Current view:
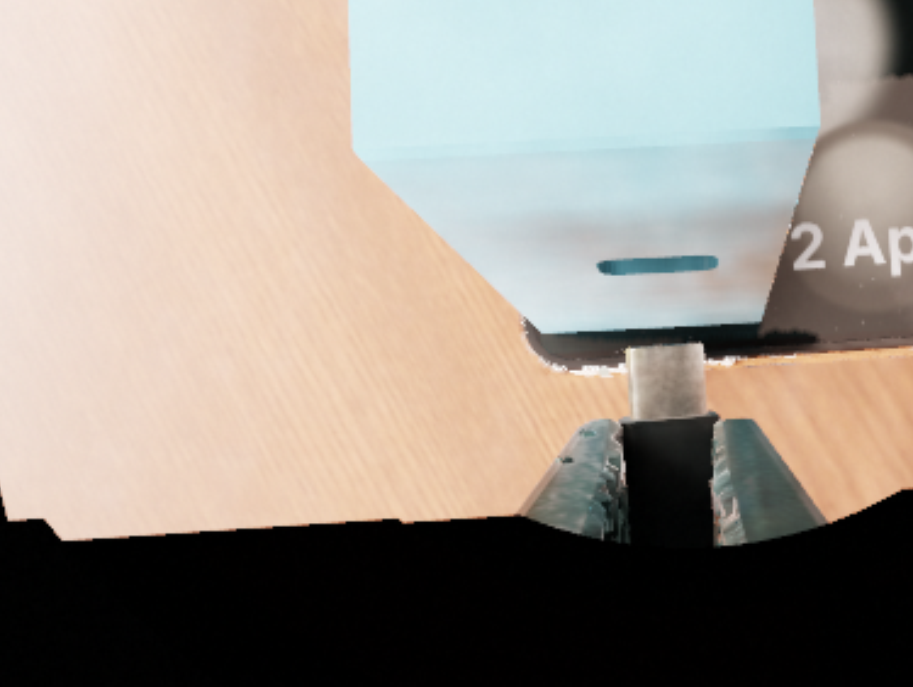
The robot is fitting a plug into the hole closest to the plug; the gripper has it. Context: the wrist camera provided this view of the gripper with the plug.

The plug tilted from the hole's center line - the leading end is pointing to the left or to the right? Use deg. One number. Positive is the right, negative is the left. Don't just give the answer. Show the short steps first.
Leading end at x=664, y=345
20 mm back along its center line: x=676, y=531
If it were straight, that would be at x=673, y=537
The difference has a component of 3.3 px to the right
At about 9.51 px/mm, that's 3.3 / 9.51 = 0.3 mm
Its tail end leans asin(0.3 / 20) = 1° that way, so its leading end points to the left
Answer: -1

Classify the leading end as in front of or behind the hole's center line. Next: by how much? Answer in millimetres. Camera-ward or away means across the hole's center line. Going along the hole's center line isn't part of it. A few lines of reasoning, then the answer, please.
Leading end at x=664, y=345, hole at x=658, y=265
Gap along the axis ≈ 8.0 mm
Pushed straight in, it lands at x=660, y=269
Its miss has a component of 4.1 px away from the viewer
Scale that way ≈ 2.06 px/mm
Offset = 4.1 / 2.06 = 2.0 mm
Answer: 2.0 mm behind

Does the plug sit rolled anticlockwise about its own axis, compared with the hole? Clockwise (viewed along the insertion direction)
no

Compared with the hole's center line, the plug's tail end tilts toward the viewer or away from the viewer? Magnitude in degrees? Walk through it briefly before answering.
If it were straight, the plug would be seen about 82° from end-on
It's seen about 94° from end-on
Its tail end leans 94 - 82 = 12° away from the viewer, so its leading end points toward the viewer
Answer: 12° away

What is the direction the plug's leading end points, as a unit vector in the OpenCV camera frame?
[-0.06, -0.99, -0.15]
